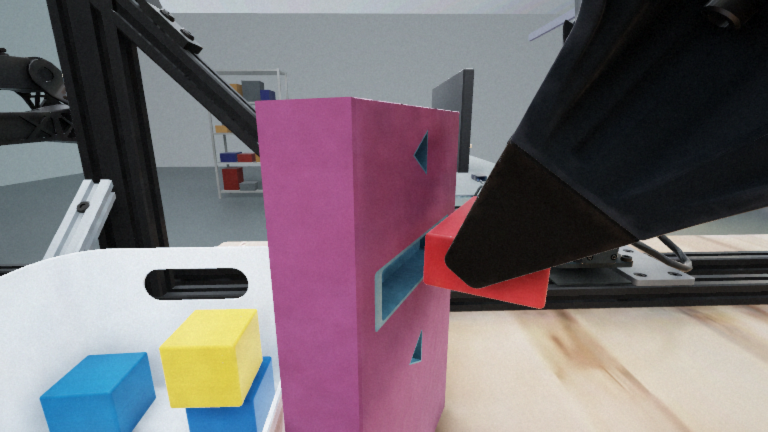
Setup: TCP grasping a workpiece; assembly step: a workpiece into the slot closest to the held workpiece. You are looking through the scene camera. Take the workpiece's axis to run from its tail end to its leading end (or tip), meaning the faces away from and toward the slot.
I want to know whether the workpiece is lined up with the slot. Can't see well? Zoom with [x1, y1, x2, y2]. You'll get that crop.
[250, 30, 550, 330]
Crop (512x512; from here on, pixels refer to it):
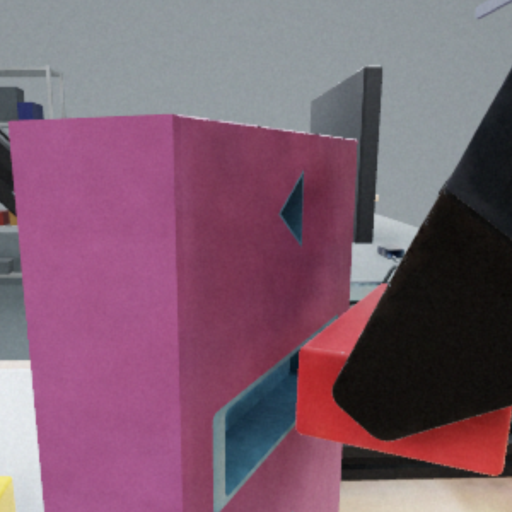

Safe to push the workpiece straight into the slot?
No. Move the workpiece 11.5 mm down in the image. Then push it straight in.

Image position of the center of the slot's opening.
[290, 392]

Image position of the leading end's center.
[345, 343]

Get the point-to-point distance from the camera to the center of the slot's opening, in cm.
12.3 cm

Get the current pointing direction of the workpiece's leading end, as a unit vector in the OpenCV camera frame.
[-0.90, -0.12, 0.41]

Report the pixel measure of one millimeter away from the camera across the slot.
1.5

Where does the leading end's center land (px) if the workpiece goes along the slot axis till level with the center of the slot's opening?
[299, 337]
